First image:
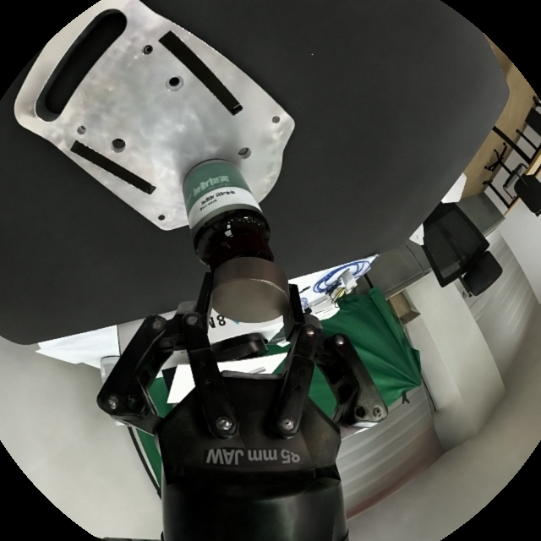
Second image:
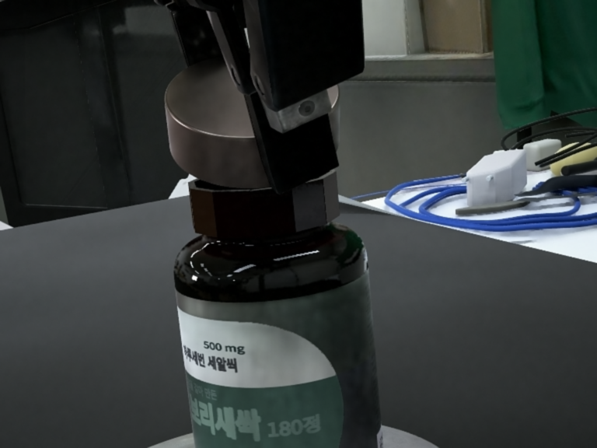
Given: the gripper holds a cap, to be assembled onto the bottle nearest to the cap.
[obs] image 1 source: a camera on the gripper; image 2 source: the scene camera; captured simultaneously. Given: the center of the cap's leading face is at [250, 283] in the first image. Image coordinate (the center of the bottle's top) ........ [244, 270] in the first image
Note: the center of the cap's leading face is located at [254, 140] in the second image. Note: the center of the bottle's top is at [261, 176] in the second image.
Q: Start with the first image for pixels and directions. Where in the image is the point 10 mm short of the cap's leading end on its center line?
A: [249, 294]
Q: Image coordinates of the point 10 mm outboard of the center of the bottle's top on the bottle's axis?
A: [248, 282]
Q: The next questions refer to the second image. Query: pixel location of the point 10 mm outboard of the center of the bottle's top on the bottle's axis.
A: [258, 145]
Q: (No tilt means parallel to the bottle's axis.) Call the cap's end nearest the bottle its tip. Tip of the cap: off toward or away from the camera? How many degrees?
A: Away, 25°
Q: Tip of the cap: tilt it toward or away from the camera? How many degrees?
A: Toward, 25°
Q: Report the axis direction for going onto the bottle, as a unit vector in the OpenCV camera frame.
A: [0.09, 0.97, 0.21]
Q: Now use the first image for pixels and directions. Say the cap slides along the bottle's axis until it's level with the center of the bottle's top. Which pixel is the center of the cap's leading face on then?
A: [245, 270]
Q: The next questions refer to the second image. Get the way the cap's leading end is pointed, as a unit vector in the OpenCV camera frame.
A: [0.02, 0.80, 0.60]
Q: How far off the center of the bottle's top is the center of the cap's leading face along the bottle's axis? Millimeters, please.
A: 12 mm
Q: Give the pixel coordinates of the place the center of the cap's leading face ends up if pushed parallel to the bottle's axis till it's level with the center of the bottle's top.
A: [258, 176]
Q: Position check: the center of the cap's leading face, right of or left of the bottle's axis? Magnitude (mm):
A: 1 mm left
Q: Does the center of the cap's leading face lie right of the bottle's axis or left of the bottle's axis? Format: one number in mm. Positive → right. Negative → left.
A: -1
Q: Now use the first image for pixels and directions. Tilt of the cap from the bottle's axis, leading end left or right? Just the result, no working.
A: Right
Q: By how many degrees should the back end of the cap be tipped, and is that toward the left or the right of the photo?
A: 20°, toward the right.
